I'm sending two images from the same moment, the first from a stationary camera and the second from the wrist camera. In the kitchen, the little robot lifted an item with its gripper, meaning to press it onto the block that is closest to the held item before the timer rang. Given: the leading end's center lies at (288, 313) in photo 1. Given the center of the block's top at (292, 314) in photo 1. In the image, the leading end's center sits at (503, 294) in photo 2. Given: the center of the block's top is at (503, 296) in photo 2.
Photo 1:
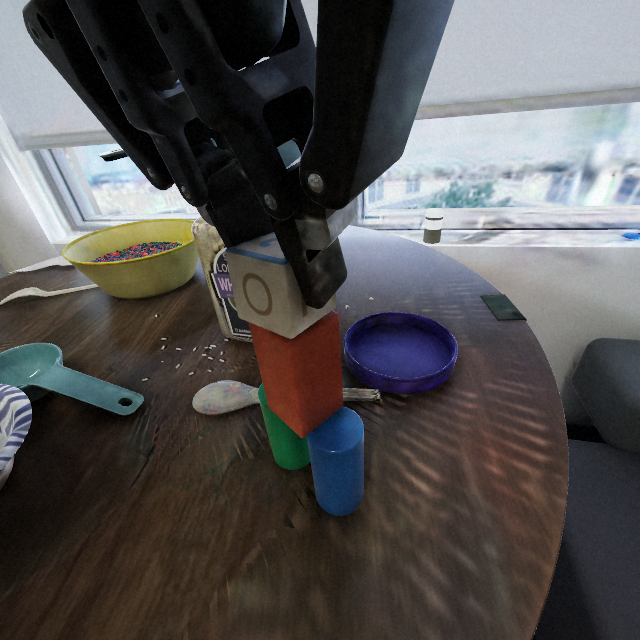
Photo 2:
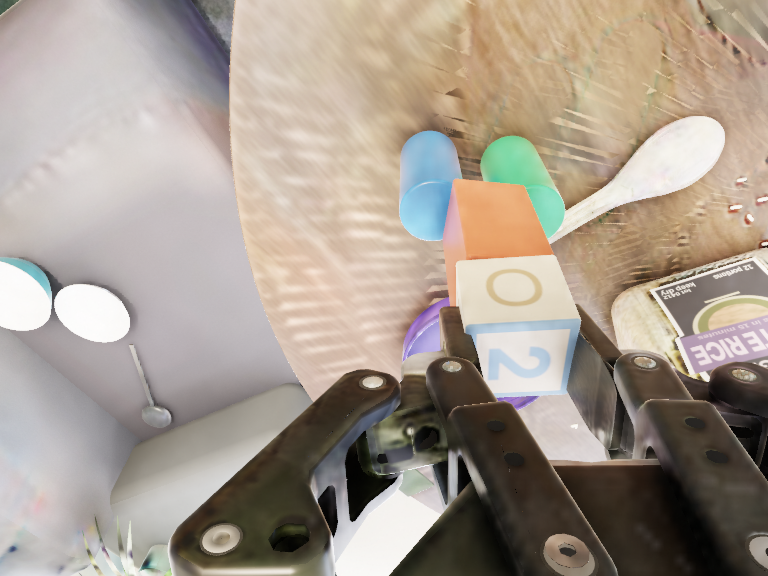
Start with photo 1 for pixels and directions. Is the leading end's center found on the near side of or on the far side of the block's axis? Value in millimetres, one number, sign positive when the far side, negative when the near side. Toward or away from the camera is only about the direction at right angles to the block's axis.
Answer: -2
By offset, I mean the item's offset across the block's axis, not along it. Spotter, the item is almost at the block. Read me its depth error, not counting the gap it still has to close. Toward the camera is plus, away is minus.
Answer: +2 mm
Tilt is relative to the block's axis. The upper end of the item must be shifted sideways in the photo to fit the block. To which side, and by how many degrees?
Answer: Left, 1.9°
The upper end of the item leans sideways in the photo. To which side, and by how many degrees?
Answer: Right, 1.9°
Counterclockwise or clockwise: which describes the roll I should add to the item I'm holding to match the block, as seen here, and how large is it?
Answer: Clockwise, 10.6°.
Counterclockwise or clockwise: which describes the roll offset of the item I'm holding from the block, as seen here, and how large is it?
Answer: Counterclockwise, 10.6°.
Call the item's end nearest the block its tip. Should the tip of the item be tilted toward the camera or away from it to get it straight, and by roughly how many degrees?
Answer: Away from the camera, 2.5°
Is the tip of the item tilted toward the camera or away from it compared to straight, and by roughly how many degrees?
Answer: Toward the camera, 2.5°
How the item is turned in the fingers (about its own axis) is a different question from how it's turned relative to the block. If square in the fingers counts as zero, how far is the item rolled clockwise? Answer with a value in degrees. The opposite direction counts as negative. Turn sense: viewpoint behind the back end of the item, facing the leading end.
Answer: -2.8
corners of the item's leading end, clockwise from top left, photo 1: (237, 318), (285, 292), (337, 307), (291, 341)
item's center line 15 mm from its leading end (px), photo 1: (284, 281)
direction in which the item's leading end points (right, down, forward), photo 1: [0.05, 0.86, 0.51]
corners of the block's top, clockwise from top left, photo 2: (467, 254), (560, 263), (535, 334), (451, 326)
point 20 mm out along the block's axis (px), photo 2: (513, 336)
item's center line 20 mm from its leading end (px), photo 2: (513, 337)
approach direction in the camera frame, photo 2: [0.03, -0.58, 0.81]
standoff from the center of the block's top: 2 mm
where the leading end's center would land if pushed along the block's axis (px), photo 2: (501, 289)
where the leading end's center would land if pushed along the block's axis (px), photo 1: (289, 318)
